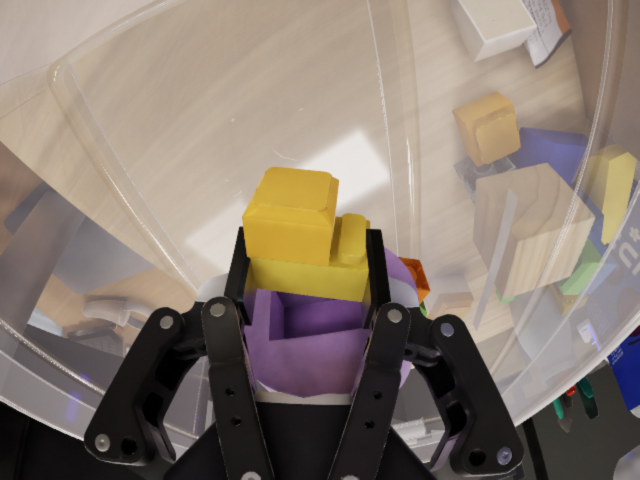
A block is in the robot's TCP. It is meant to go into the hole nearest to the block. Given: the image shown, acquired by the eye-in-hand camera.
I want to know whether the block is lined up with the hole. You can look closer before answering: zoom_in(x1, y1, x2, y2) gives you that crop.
zoom_in(210, 130, 460, 380)
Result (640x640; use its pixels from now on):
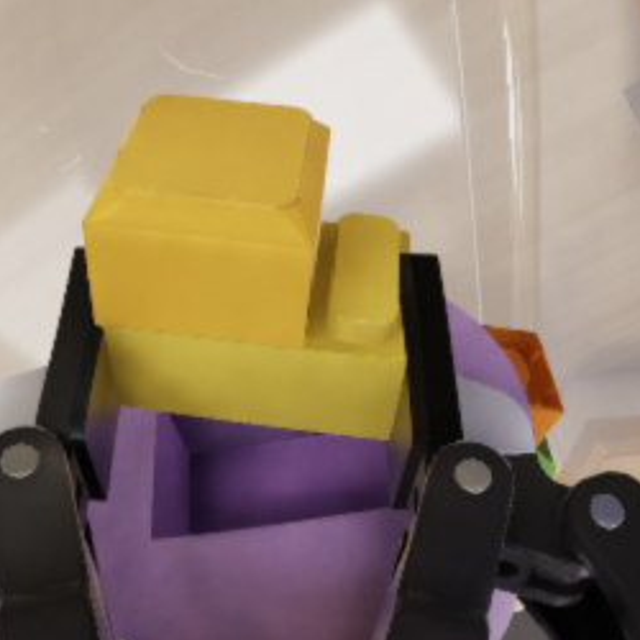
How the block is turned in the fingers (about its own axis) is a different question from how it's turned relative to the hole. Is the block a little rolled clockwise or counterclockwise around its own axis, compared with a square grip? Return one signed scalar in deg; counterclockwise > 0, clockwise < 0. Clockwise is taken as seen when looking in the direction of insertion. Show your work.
Across its leading end, its midline runs from (129, 337) to (393, 371)
Square in the fingers, that would run from (126, 348) to (393, 360)
So it's rolled about 6° clockwise
Answer: -6
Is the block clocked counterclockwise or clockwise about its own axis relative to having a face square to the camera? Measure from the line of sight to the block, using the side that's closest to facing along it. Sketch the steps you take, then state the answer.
Across its leading end, its midline runs from (129, 337) to (393, 371)
Square to the camera, that would run from (126, 346) to (393, 361)
So it's rolled about 5° clockwise
Answer: clockwise
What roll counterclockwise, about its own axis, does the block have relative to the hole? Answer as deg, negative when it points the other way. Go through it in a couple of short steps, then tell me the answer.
Across its leading end, its midline runs from (129, 337) to (393, 371)
Matched to the hole, that would run from (125, 353) to (392, 354)
So it's rolled about 10° clockwise
Answer: -10
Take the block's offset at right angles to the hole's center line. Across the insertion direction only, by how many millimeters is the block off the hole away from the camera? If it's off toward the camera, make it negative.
+6.6 mm
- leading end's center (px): (259, 354)
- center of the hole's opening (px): (281, 443)
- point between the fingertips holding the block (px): (256, 274)
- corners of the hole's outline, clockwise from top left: (157, 392), (400, 351), (428, 500), (150, 540)
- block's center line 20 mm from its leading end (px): (264, 269)
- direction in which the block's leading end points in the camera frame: [-0.06, 0.75, 0.66]
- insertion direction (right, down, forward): [0.19, 0.69, 0.70]
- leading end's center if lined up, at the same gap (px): (260, 385)
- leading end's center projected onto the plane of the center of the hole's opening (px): (280, 414)
